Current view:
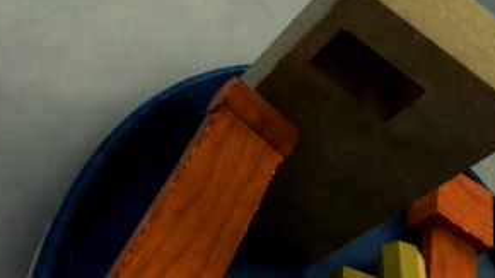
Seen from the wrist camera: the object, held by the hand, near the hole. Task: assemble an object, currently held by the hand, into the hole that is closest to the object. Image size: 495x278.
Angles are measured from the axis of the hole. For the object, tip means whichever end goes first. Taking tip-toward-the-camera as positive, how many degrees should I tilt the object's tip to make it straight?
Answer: -7 degrees

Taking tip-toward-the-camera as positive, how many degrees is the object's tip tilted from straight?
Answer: 7 degrees

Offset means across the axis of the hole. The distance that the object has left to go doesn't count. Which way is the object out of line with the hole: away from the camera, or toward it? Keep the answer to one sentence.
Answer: It is out of line away from the camera.

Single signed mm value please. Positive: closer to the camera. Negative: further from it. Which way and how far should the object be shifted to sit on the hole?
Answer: 17.2

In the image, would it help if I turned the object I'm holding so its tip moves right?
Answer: No

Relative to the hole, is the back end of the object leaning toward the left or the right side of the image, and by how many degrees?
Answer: Toward the left side, 3 degrees

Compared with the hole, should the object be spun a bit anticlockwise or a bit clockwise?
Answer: anticlockwise

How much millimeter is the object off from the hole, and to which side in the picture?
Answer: 25.7 mm to the left

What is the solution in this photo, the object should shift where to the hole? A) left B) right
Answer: B
